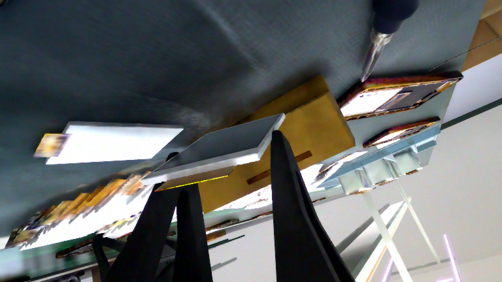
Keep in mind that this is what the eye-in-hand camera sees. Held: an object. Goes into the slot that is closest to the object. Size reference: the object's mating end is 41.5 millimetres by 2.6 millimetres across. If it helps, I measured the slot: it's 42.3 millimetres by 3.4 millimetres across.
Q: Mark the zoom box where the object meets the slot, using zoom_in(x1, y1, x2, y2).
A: zoom_in(80, 0, 310, 230)
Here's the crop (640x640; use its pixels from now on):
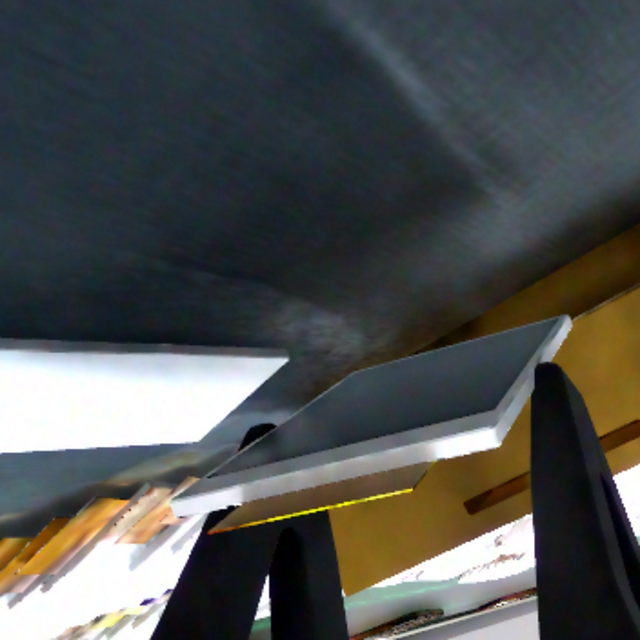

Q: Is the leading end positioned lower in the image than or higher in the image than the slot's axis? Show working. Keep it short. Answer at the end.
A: Leading end at (458, 349), slot at (550, 469)
Gap along the axis ≈ 21.8 mm
Pushed straight in, it lands at (494, 331)
Its miss has a component of 133.3 px toward the top of the picture
Scale that way ≈ 4.82 px/mm
Offset = 133.3 / 4.82 = 27.7 mm
Final answer: higher

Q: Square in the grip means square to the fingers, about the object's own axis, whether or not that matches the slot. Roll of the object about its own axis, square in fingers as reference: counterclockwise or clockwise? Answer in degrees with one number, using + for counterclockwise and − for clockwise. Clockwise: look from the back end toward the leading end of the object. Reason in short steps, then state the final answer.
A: Across its leading end, its midline runs from (456, 343) to (460, 355)
Square in the fingers, that would run from (456, 343) to (460, 356)
So it's rolled about 2° counterclockwise
Final answer: 2

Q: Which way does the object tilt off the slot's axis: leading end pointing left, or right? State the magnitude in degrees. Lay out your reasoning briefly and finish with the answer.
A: Leading end at (458, 349)
50 mm back along its center line: (356, 453)
If it were straight, that would be at (320, 418)
The difference has a component of 32.8 px right
At about 7.6 px/mm, that's 32.8 / 7.6 = 4.3 mm
Its back end leans asin(4.3 / 50) = 5° that way, so its leading end points left
Final answer: 5 deg left

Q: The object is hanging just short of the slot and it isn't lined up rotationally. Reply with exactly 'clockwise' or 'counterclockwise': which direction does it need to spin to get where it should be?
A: counterclockwise

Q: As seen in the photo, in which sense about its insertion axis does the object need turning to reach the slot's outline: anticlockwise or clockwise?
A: anticlockwise

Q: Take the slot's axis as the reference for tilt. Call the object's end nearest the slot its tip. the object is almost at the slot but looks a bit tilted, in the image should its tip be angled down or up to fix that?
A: its tip should be angled down.

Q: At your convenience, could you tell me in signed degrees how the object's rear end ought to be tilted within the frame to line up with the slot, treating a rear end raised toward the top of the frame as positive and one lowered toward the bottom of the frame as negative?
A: +5°
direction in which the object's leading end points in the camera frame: [0.22, -0.30, 0.93]
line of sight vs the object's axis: 20 deg
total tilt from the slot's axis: 7 deg
